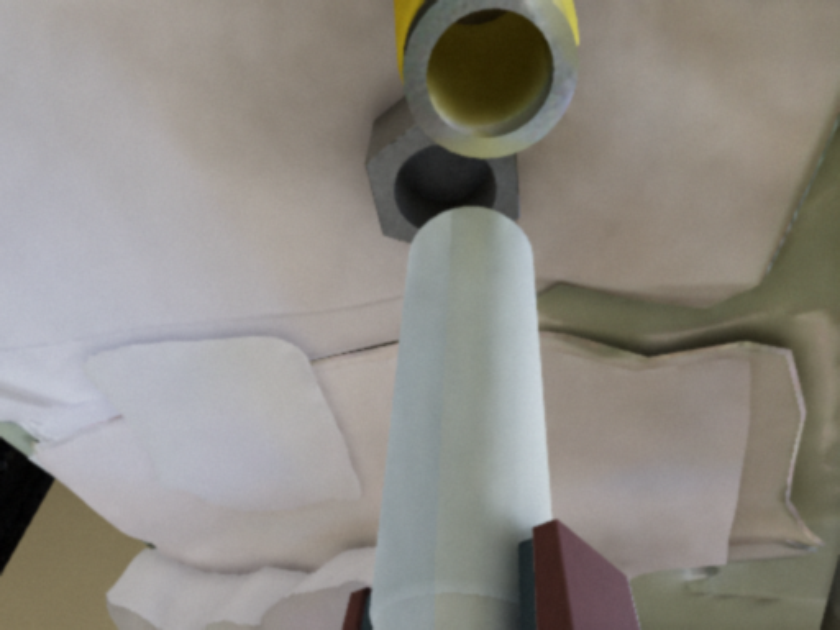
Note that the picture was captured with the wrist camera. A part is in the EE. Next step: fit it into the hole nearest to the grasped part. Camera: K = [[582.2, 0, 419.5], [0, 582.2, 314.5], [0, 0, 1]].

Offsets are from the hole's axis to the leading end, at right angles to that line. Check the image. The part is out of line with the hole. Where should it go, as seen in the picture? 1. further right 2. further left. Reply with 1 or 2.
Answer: 2
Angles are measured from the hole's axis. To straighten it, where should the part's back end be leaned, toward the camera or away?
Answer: It should be leaned away from the camera.
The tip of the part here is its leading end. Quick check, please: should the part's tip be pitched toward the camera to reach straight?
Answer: Yes
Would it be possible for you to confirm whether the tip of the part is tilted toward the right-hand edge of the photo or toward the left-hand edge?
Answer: It is tilted toward the right-hand edge.
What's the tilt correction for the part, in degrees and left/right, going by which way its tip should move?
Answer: 2° left
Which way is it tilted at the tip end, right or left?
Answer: right
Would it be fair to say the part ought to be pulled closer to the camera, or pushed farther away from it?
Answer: pushed
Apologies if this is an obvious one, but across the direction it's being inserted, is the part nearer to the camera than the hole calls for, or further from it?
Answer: nearer
